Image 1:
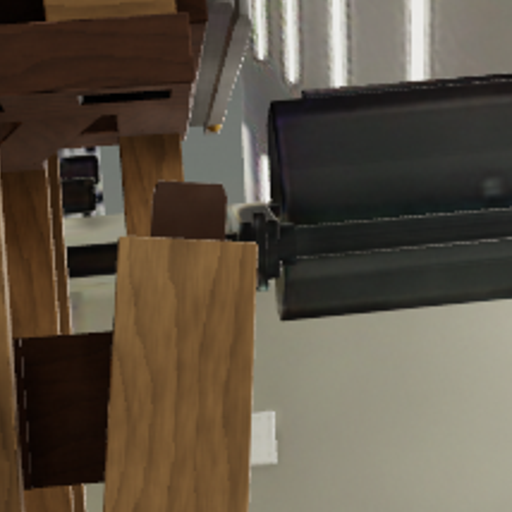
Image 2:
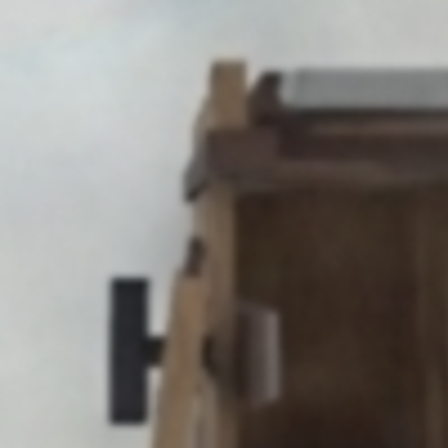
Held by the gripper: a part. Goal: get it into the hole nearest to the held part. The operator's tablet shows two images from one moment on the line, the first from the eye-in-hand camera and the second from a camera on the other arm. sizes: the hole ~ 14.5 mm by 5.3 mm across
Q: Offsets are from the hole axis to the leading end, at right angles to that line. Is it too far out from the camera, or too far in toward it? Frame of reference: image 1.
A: Too far in toward the camera, 9.5 mm.
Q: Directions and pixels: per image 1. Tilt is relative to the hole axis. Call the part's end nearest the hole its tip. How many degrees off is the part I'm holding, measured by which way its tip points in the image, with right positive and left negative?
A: 7°
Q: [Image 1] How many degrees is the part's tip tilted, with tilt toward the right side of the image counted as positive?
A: 7°
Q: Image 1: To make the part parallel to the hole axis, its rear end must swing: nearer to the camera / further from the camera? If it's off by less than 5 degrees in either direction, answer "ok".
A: Further
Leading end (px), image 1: (190, 184)
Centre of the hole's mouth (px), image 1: (125, 97)
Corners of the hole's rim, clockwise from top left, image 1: (81, 96), (167, 90), (166, 98), (83, 104)
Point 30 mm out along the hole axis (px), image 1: (139, 271)
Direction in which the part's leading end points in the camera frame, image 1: [0.04, -0.98, 0.19]
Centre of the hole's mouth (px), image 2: (228, 175)
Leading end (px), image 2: (196, 237)
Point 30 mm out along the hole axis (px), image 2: (230, 282)
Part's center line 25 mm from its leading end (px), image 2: (184, 327)
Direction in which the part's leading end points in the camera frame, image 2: [0.13, -0.98, -0.13]
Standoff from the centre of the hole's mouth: 17.5 mm
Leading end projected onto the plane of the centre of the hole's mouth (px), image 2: (195, 173)
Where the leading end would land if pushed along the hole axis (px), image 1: (181, 79)
